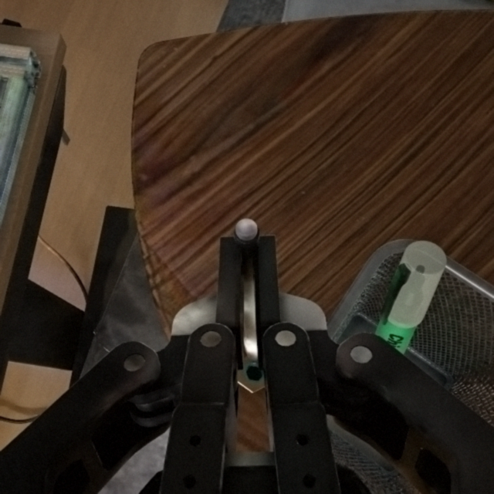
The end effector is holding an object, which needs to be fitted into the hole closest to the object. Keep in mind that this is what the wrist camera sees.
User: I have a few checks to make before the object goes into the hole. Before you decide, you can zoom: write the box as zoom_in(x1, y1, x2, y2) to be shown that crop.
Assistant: zoom_in(200, 310, 300, 410)
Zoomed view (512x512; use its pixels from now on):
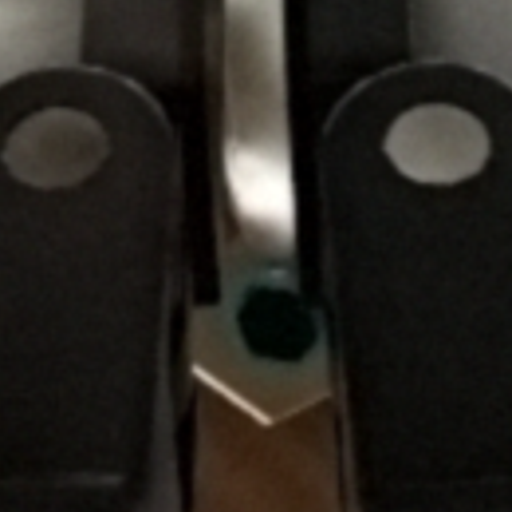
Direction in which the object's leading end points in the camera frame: [0.03, 0.48, 0.88]
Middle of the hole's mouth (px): [280, 315]
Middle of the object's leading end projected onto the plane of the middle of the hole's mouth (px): [276, 263]

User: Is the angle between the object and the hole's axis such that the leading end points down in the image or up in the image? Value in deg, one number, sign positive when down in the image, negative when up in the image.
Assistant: 13.7
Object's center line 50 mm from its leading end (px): [265, 83]
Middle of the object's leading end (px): [276, 263]

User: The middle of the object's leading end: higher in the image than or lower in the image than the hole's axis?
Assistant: Higher

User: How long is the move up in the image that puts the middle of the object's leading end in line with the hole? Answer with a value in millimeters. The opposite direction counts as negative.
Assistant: -5

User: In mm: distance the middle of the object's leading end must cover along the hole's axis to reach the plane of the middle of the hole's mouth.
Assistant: Can't tell exactly when looking along the axis: roughly 0 to 23 mm. A side view would settle it.
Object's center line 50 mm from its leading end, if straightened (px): [287, 227]

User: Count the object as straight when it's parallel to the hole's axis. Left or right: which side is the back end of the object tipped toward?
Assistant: Left
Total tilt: 13.8 degrees
